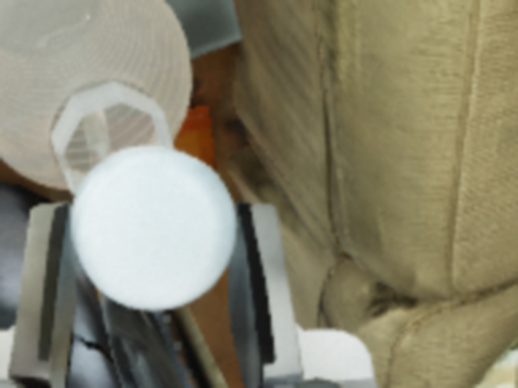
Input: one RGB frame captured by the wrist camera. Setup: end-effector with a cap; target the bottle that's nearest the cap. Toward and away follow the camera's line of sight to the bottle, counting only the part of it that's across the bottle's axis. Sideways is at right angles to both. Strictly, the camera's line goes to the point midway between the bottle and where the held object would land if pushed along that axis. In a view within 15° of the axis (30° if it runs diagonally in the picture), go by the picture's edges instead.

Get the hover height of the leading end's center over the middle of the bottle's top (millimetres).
9

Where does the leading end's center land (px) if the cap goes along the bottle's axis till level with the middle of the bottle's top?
(136, 200)

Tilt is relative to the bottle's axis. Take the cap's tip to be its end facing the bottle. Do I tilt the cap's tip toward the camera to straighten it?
Yes.

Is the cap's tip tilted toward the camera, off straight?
No.

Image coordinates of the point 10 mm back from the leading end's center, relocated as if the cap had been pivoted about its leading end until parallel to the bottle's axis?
(158, 247)

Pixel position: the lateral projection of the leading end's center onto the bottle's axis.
(125, 172)

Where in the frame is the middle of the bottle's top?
(117, 154)

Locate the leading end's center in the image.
(145, 221)

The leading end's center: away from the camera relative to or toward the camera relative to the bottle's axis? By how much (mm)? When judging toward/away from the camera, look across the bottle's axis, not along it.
12 mm away

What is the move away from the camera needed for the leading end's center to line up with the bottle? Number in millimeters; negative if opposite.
-12

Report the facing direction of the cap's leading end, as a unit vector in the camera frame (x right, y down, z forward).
[-0.22, -0.03, 0.97]

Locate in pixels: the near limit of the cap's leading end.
(110, 154)
